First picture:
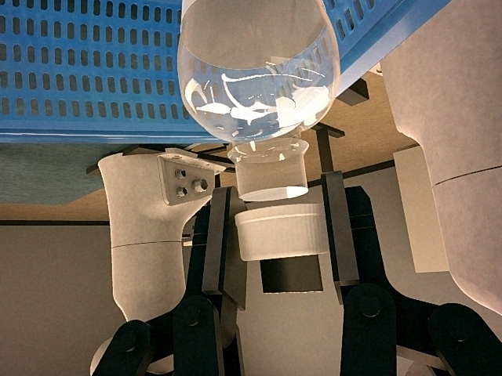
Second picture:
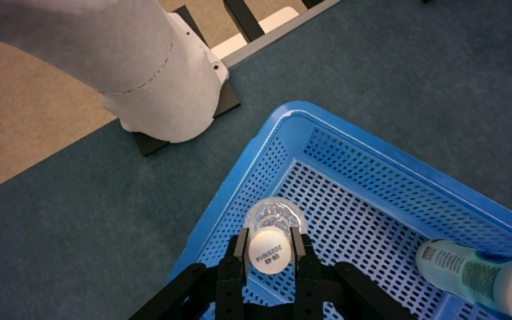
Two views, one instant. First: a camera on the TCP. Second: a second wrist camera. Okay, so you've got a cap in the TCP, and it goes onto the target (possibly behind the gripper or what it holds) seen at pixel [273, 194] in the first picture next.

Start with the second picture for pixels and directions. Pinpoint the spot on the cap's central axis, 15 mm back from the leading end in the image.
(269, 251)
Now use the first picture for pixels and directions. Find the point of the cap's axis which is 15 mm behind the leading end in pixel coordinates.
(285, 257)
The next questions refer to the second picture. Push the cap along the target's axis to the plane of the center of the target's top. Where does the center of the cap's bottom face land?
(270, 245)
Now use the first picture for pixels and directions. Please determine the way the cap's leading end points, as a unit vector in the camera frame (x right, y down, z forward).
[-0.10, -0.98, 0.19]
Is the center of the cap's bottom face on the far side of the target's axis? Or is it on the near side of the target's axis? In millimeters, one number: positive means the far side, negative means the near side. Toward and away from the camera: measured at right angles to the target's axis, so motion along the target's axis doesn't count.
-7.8
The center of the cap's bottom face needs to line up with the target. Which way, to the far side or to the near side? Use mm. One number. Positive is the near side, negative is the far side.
-7.8
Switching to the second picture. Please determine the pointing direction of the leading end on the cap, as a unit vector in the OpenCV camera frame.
[0.08, 0.17, 0.98]
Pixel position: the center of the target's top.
(274, 235)
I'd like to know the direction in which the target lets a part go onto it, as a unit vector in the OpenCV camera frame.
[0.09, 0.17, 0.98]
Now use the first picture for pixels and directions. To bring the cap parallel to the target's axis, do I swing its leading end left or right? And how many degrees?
left, 1°
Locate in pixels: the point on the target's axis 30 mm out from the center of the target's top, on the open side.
(283, 280)
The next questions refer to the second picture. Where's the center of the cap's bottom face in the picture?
(270, 247)
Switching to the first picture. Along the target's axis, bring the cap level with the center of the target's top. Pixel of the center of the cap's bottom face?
(277, 190)
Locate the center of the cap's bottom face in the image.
(280, 211)
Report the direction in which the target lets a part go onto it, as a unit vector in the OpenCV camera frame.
[-0.11, -0.98, 0.19]
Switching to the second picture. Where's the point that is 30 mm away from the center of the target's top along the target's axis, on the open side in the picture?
(273, 242)
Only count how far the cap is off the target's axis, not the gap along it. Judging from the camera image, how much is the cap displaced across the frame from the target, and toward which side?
2.9 mm toward the left
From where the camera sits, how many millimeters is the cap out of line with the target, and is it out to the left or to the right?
2.9 mm, to the left
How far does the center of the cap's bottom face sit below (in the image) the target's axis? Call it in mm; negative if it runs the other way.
7.4
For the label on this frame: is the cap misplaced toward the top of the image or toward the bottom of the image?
Bottom
